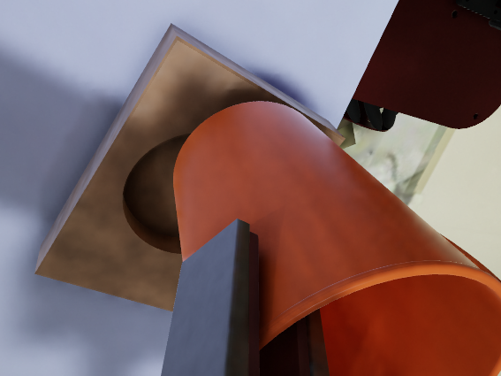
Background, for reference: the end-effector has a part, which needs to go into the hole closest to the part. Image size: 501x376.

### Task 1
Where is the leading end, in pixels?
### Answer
[250, 173]
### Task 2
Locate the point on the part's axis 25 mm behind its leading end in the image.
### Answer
[267, 205]
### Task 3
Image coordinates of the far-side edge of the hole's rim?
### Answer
[218, 248]
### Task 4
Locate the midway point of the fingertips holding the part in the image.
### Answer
[245, 261]
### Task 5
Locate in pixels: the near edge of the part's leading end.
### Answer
[229, 106]
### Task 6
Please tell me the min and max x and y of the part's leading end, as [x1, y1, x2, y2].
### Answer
[173, 100, 322, 234]
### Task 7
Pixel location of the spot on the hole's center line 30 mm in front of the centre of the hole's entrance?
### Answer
[208, 237]
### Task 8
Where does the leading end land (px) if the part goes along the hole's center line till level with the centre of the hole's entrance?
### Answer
[241, 154]
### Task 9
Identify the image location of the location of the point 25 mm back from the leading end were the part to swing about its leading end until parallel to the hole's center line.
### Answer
[266, 206]
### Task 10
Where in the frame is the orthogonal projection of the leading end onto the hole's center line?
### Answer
[203, 219]
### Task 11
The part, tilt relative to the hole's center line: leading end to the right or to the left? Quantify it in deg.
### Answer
1 degree left
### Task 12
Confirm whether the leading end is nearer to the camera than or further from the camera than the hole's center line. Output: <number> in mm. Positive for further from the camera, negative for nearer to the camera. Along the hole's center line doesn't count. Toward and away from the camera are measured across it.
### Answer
-15
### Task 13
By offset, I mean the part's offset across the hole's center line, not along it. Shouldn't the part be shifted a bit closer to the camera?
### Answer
No
